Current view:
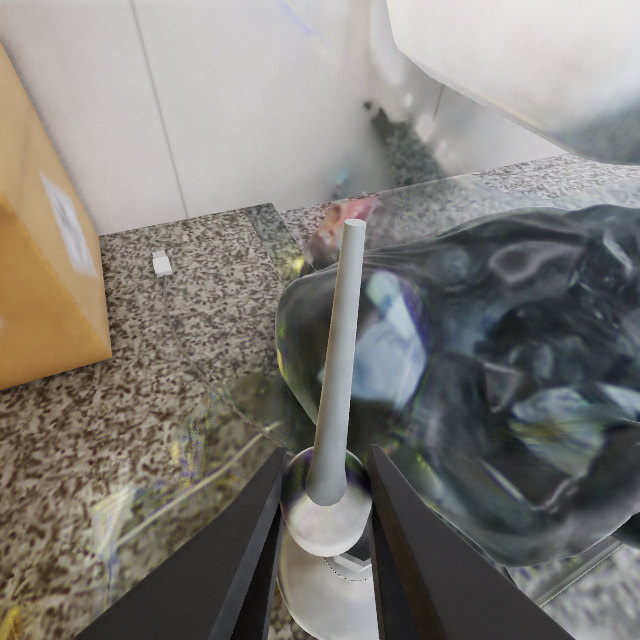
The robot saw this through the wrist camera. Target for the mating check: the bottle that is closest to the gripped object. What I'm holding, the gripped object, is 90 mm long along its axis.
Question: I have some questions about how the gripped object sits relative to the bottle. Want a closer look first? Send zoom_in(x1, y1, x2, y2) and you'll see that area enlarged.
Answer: zoom_in(200, 410, 420, 630)
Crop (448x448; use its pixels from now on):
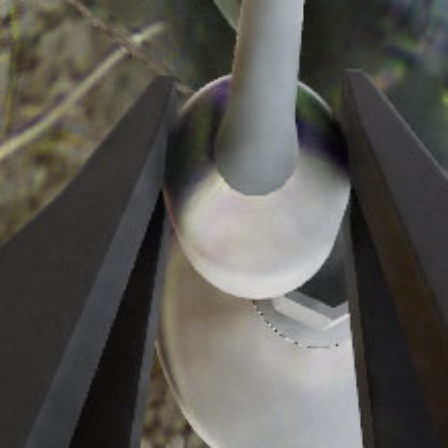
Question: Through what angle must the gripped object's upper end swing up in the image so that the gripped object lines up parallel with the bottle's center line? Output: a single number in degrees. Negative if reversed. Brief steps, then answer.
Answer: Bottom at [256, 200]
50 mm back along its center line: [256, 66]
If it were straight, that would be at [290, 72]
The difference has a component of 6.7 px up in the image
At about 9.97 px/mm, that's 6.7 / 9.97 = 0.7 mm
Its upper end leans asin(0.7 / 50) = 1° that way, so its bottom points down in the image
Final answer: -1
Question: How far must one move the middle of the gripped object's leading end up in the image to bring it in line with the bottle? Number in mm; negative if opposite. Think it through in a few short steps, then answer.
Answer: Bottom at [256, 200], bottle at [328, 241]
Gap along the axis ≈ 4.9 mm
Pushed straight on, it lands at [254, 207]
Its miss has a component of 32.5 px up in the image
Scale that way ≈ 7.3 px/mm
Offset = 32.5 / 7.3 = 4.5 mm
Final answer: -4.5
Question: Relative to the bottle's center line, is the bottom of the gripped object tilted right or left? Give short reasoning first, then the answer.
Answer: Bottom at [256, 200]
50 mm back along its center line: [256, 66]
If it were straight, that would be at [290, 72]
The difference has a component of 34.4 px left
At about 10.1 px/mm, that's 34.4 / 10.1 = 3.4 mm
Its upper end leans asin(3.4 / 50) = 4° that way, so its bottom points right
Final answer: right
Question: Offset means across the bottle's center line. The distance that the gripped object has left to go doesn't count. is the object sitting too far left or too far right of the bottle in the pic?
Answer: too far left
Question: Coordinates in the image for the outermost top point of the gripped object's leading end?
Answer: [255, 114]
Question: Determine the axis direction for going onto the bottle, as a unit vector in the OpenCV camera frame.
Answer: [-0.05, 0.64, 0.76]
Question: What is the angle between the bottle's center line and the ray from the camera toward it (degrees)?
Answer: 14 degrees
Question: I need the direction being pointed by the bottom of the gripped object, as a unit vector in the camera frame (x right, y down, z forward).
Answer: [0.01, 0.66, 0.75]
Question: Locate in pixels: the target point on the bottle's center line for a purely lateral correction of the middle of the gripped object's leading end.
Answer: [333, 234]
